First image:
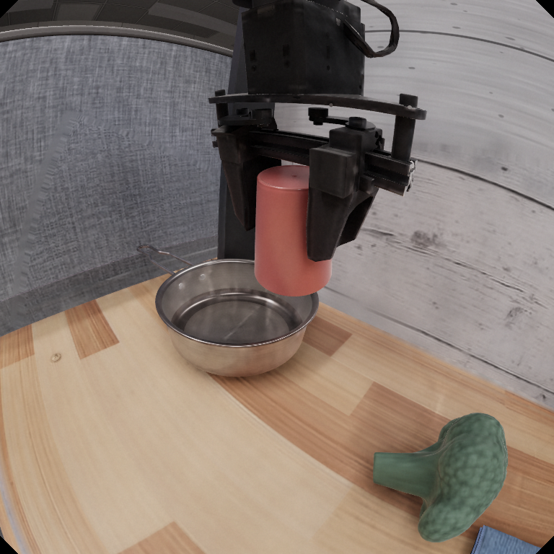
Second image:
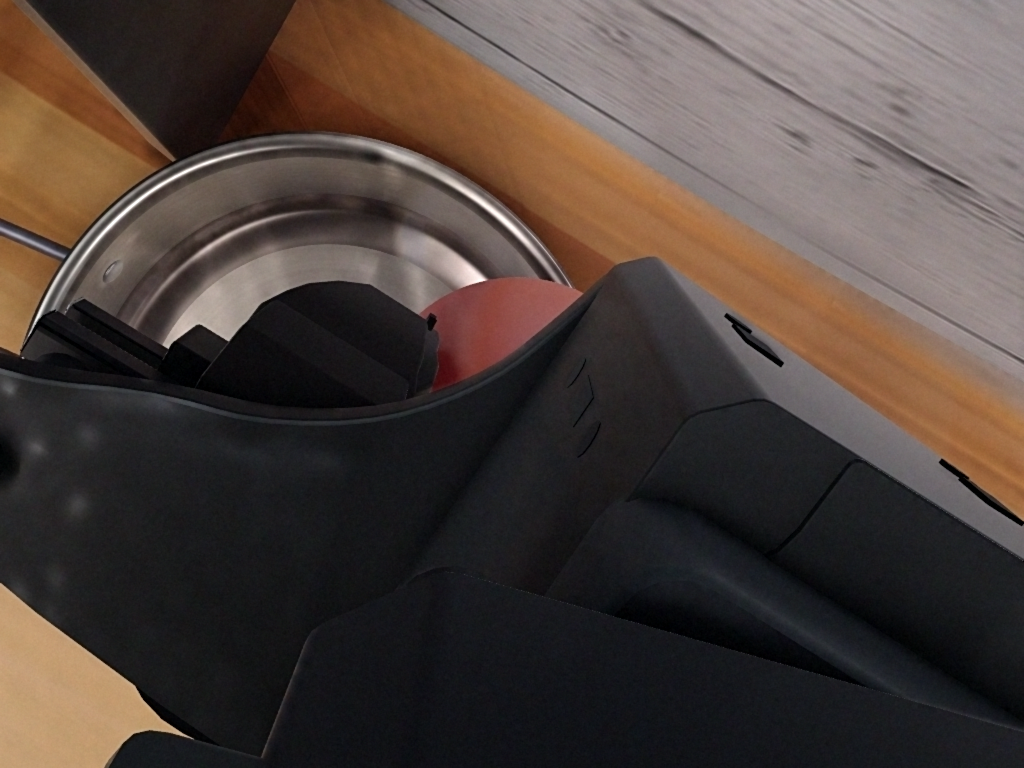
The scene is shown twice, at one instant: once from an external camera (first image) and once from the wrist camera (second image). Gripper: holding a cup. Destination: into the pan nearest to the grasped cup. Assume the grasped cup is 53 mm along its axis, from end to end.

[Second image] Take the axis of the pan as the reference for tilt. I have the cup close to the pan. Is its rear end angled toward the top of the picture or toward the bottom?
Bottom
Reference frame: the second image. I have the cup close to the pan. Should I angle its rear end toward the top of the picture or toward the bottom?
Top
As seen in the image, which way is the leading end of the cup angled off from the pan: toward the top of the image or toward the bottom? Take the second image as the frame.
top
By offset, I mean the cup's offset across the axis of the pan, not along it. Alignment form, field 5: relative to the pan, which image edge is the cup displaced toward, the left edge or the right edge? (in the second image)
Right edge
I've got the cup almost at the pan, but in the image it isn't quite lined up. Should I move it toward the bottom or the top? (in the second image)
bottom
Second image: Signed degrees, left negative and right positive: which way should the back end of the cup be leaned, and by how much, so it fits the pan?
+3°
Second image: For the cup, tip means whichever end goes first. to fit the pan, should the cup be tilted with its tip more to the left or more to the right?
left
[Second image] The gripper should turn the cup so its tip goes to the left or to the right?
So the tip goes to the left.
